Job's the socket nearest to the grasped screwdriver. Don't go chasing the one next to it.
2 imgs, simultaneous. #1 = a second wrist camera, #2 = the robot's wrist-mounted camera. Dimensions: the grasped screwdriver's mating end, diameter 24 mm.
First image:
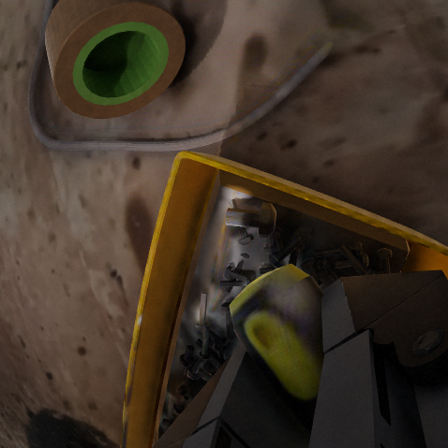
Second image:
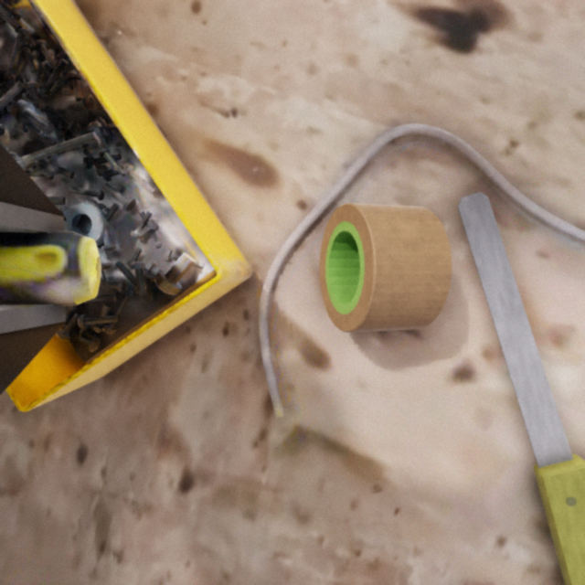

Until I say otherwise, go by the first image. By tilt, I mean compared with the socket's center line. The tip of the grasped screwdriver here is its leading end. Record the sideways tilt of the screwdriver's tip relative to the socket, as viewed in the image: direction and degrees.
Left, 2°

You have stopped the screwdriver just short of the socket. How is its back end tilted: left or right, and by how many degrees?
Right, 2°

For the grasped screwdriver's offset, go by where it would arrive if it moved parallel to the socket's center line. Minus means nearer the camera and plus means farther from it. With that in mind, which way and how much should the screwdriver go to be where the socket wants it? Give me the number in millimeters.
-13.3 mm

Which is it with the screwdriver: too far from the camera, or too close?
Too far from the camera, 13.3 mm.

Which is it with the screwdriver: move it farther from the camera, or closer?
Move it closer to the camera, 13.3 mm.

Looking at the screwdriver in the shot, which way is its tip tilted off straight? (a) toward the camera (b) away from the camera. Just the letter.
a

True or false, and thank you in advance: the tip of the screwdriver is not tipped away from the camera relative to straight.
True

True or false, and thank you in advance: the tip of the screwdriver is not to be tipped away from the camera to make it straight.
False

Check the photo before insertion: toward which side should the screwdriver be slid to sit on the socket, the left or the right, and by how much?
The left, 4.0 mm

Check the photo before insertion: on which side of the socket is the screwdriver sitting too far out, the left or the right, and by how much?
The right, 4.0 mm
